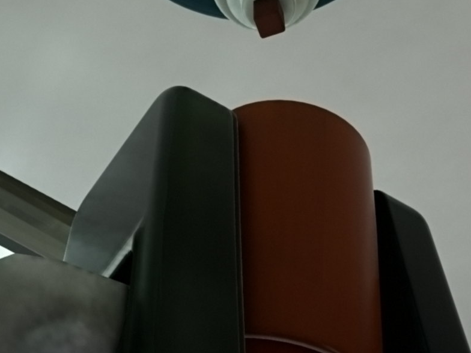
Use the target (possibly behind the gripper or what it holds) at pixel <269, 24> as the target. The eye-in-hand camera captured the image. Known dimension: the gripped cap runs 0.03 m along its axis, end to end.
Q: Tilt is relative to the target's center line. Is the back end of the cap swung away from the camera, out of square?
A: Yes

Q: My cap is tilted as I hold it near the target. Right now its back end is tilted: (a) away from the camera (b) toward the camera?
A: a

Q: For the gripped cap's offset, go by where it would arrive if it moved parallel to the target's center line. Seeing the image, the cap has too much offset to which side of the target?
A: The right

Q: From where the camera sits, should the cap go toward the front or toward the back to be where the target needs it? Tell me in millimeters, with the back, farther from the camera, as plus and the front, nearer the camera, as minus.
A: -4.1 mm

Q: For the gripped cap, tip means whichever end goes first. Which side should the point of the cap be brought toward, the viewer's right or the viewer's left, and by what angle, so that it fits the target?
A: The viewer's left, 7°

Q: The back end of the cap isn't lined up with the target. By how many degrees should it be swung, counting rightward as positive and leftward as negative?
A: +7°

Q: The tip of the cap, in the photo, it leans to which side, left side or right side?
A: right
